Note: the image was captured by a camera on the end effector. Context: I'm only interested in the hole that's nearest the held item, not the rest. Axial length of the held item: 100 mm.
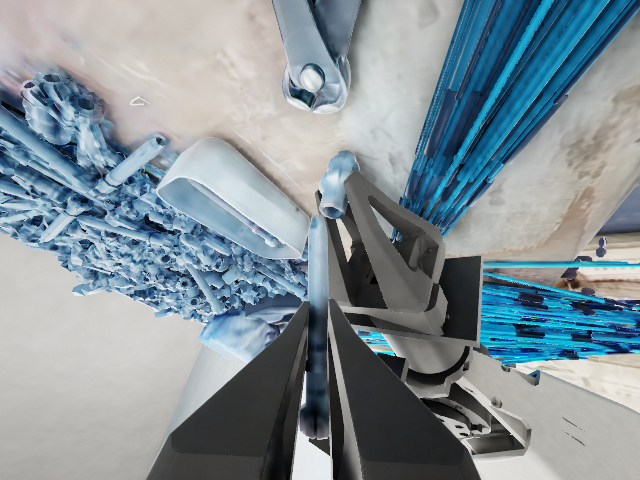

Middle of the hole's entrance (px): x=331, y=212
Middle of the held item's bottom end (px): x=317, y=216
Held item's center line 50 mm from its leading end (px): x=318, y=310
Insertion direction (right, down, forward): [0.23, -0.87, 0.43]
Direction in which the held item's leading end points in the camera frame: [-0.01, -0.96, 0.27]
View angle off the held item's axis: 68.2°
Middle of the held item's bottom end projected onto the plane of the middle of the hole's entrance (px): x=319, y=209
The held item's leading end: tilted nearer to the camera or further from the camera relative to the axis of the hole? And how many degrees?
Nearer, 8.6°
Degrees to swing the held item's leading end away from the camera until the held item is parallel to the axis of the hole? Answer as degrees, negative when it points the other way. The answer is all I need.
+8.6
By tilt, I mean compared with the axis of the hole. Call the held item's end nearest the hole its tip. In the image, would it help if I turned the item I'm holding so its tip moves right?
Yes
